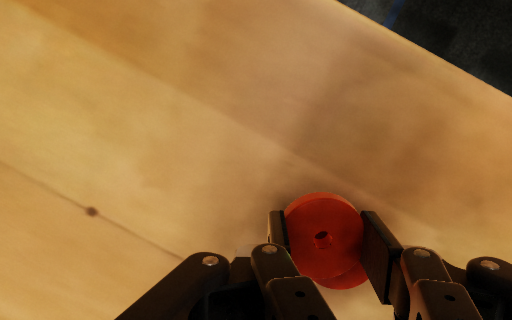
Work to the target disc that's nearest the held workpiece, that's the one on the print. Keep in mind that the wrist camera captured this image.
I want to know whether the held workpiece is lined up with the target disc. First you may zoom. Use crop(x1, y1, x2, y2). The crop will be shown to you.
crop(180, 60, 440, 320)
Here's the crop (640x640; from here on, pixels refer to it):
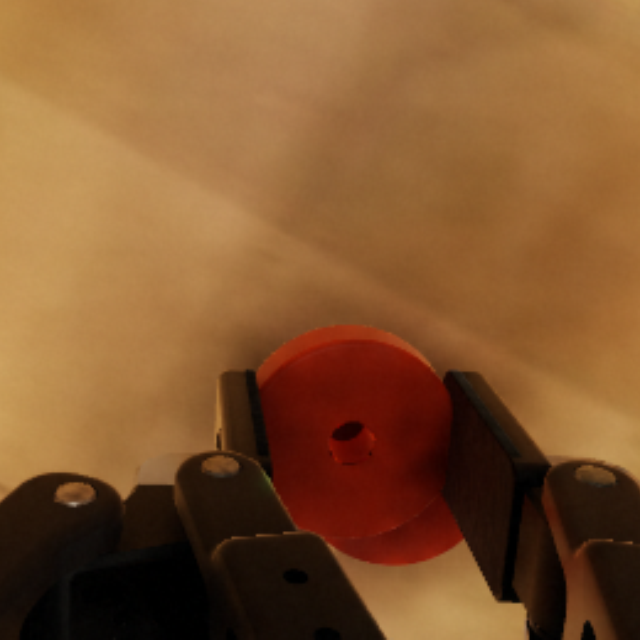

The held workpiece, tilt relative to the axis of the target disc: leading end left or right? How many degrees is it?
5° left

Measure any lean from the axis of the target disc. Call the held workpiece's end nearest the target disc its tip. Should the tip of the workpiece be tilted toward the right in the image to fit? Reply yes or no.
yes

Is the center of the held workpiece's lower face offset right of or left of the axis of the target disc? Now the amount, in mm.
6.8 mm left

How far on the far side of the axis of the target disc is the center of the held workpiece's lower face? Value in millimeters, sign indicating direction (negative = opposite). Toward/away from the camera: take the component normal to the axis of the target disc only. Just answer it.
-15.3

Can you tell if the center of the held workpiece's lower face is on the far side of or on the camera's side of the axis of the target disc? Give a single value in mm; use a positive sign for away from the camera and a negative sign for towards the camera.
-15.3
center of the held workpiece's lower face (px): (342, 421)
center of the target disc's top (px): (392, 478)
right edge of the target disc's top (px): (494, 462)
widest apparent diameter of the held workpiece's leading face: 207 px
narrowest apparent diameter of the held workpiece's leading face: 189 px
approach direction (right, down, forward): [0.10, -0.22, 0.97]
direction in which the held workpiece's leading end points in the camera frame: [0.00, -0.24, 0.97]
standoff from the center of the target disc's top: 5.4 mm
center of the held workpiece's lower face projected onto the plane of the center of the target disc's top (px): (341, 409)
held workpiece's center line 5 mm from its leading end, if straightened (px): (344, 432)
